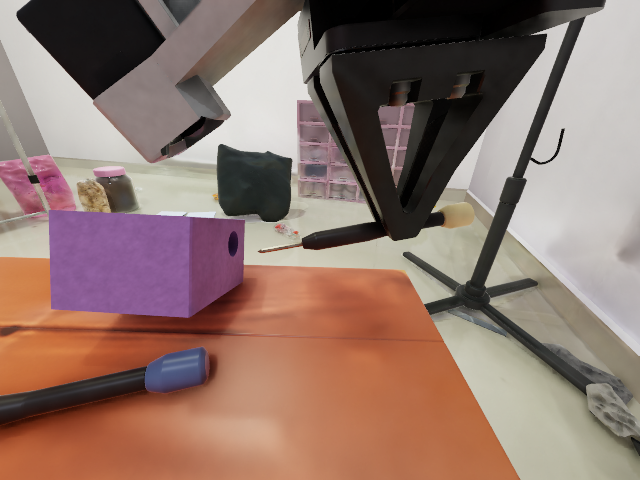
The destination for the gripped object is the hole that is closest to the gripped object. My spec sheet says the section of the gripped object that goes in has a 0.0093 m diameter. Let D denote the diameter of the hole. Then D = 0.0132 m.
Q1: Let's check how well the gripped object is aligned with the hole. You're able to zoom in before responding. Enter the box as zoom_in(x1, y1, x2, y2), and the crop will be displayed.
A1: zoom_in(190, 190, 360, 360)
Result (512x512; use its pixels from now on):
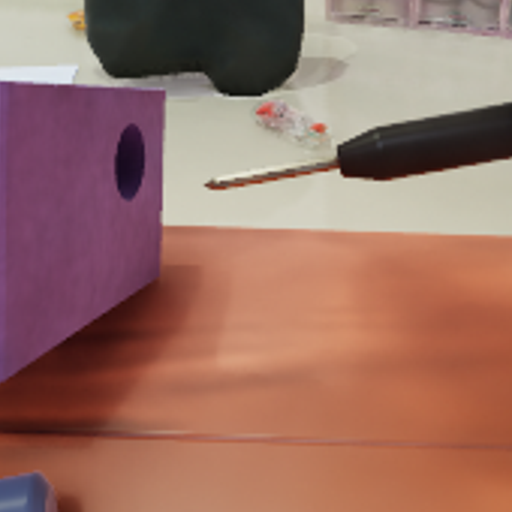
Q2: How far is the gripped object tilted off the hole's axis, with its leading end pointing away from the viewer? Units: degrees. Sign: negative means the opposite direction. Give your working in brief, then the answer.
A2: If it were straight, the gripped object would be seen about 74° from end-on
It's seen about 81° from end-on
Its back end leans 81 - 74 = 7° away from the viewer, so its leading end points toward the viewer
Answer: -7
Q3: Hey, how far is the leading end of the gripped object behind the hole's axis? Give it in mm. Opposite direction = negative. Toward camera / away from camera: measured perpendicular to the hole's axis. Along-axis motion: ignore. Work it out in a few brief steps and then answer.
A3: Leading end at (201, 186), hole at (130, 162)
Gap along the axis ≈ 14.1 mm
Pushed straight in, it lands at (115, 182)
Its miss has a component of 14.2 px toward the viewer
Scale that way ≈ 2.36 px/mm
Offset = 14.2 / 2.36 = 6.0 mm
Answer: -6.0
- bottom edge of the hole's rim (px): (128, 201)
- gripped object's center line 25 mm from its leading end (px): (354, 158)
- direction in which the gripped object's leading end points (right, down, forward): [-0.98, 0.18, -0.10]
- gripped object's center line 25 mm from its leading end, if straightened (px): (356, 194)
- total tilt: 15 degrees
